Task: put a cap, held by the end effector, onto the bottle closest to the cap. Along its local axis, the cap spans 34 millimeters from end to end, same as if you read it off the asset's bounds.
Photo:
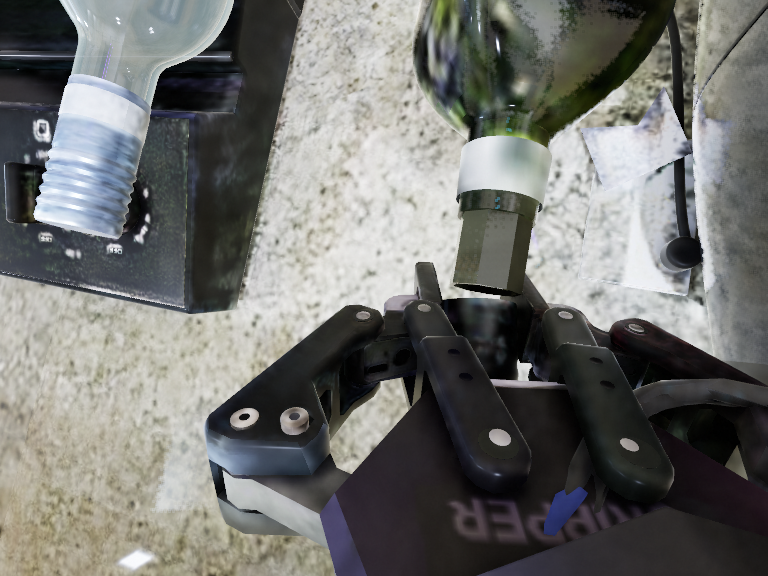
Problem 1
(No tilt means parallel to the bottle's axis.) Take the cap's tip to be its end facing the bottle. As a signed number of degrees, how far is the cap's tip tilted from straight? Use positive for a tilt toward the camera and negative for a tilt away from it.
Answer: -5°
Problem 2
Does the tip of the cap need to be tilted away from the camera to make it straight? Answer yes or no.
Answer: no
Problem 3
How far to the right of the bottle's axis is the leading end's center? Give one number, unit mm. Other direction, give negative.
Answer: -2.8
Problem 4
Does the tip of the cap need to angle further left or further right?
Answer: Further right
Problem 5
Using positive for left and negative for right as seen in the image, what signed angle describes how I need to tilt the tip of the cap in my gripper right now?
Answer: -9°
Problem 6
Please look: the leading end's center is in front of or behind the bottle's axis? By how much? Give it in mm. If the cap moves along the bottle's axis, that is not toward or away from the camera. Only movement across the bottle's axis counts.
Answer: Unclear from this view: somewhere between 1.0 mm in front and 12.0 mm behind. A closer look or another angle would help.
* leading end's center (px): (473, 305)
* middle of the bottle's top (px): (484, 289)
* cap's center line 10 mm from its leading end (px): (473, 331)
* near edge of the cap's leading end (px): (473, 297)
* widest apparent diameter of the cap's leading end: 84 px
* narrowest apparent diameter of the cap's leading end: 14 px
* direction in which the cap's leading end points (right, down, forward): [0.04, -0.98, 0.20]
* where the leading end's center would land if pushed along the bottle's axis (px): (476, 291)
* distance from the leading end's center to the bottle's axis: 8.6 mm
